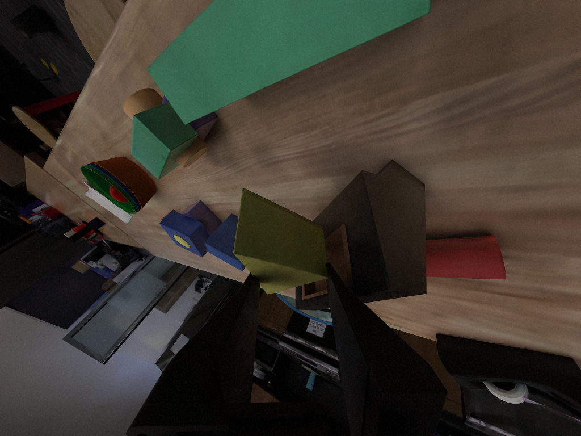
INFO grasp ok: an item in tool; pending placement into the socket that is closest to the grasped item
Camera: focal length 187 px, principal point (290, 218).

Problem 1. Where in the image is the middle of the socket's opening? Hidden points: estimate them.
(320, 266)
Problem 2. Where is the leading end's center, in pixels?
(293, 263)
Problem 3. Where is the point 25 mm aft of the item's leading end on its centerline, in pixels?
(270, 257)
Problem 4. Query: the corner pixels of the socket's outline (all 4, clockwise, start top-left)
(303, 257), (341, 229), (348, 282), (304, 296)
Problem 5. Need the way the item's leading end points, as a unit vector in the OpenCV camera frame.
[0.75, 0.33, 0.57]
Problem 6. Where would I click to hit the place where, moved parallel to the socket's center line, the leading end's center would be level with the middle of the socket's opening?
(322, 266)
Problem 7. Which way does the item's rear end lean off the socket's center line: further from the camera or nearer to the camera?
Nearer
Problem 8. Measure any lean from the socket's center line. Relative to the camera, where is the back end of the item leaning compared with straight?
Toward the camera
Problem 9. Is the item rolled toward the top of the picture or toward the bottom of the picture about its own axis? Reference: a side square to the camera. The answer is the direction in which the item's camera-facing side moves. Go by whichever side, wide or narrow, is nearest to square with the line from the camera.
Up
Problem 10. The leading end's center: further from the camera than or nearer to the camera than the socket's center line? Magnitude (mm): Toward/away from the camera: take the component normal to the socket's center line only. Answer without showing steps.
3.3 mm nearer
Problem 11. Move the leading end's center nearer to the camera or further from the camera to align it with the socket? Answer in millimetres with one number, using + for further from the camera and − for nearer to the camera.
3.3
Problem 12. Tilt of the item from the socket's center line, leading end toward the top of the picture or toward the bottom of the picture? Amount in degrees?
5° down
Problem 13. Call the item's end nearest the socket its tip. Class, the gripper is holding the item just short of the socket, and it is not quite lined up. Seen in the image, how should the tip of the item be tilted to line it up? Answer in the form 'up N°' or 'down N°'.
up 5°
